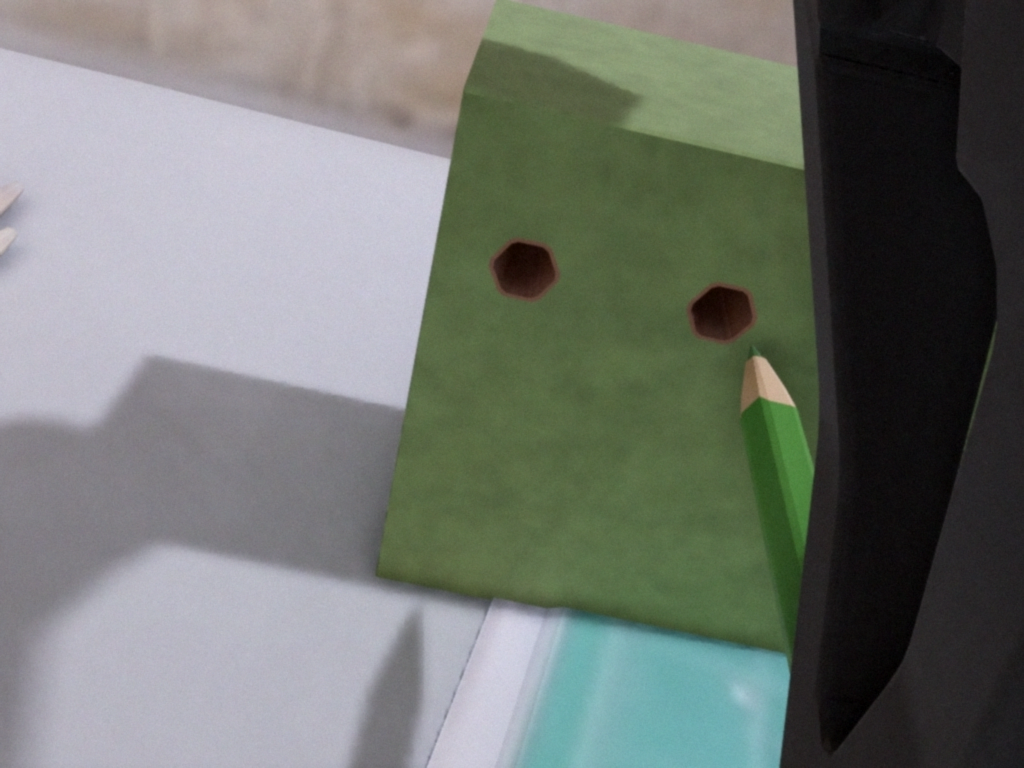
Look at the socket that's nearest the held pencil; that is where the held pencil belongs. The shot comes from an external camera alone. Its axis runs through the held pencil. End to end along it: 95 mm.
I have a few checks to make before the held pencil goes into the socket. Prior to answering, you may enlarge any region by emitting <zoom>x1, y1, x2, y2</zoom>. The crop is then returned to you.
<zoom>570, 240, 850, 520</zoom>
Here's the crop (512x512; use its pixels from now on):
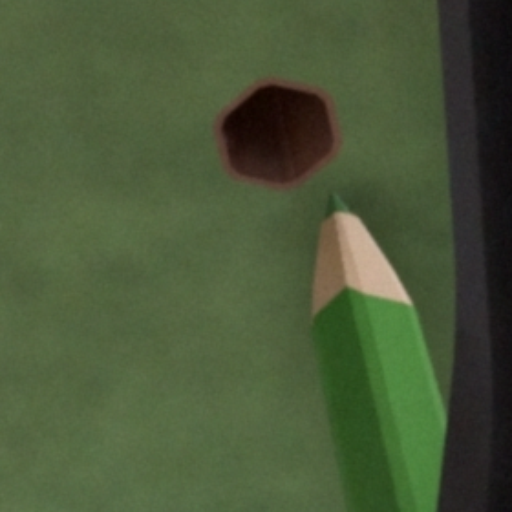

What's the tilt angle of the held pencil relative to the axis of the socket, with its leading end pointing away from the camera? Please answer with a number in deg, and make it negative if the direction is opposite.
1

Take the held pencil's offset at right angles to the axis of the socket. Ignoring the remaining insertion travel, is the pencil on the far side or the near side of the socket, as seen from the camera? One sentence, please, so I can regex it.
It is on the far side.
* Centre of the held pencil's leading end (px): (332, 195)
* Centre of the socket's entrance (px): (277, 134)
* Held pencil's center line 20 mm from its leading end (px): (366, 336)
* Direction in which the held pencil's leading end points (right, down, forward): [0.08, -0.53, 0.85]
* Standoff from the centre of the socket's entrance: 2 mm
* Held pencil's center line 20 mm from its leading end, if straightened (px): (366, 340)
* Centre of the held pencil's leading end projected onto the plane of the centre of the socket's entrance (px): (329, 182)
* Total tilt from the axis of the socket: 1°
